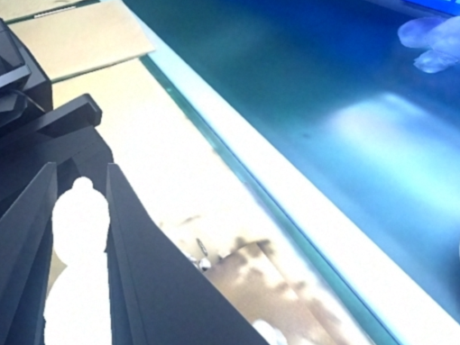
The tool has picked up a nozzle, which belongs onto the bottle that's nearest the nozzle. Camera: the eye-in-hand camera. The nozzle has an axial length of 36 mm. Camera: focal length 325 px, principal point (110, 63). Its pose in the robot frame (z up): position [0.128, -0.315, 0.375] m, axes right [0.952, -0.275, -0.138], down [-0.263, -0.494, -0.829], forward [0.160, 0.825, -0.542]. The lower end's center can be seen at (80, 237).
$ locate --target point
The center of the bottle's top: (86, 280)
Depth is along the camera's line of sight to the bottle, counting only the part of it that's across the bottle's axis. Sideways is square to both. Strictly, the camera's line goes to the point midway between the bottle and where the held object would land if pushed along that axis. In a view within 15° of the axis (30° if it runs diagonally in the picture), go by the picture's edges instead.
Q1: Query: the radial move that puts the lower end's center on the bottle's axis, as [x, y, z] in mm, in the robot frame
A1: [-3.2, 0.7, 0.0]
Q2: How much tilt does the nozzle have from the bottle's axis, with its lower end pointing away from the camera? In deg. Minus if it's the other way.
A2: 13.1
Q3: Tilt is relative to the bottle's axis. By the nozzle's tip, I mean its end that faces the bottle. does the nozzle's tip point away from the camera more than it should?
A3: yes
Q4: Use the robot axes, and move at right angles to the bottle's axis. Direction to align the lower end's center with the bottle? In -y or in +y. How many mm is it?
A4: +y, 0.7 mm
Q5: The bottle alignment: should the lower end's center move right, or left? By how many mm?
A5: Left, 3.1 mm
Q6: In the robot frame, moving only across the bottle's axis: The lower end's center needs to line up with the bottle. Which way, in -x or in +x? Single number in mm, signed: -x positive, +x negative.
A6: 3.2
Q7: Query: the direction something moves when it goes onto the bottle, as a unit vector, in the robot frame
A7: [0.00, 0.00, -1.00]
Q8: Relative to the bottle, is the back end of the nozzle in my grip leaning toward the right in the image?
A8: Yes
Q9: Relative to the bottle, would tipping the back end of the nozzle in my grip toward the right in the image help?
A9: No
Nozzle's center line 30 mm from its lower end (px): (79, 193)
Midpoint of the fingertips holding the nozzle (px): (82, 177)
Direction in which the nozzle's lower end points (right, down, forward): [-0.05, 0.74, 0.68]
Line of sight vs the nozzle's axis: 19.2°
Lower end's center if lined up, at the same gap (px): (70, 239)
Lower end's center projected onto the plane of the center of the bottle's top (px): (95, 279)
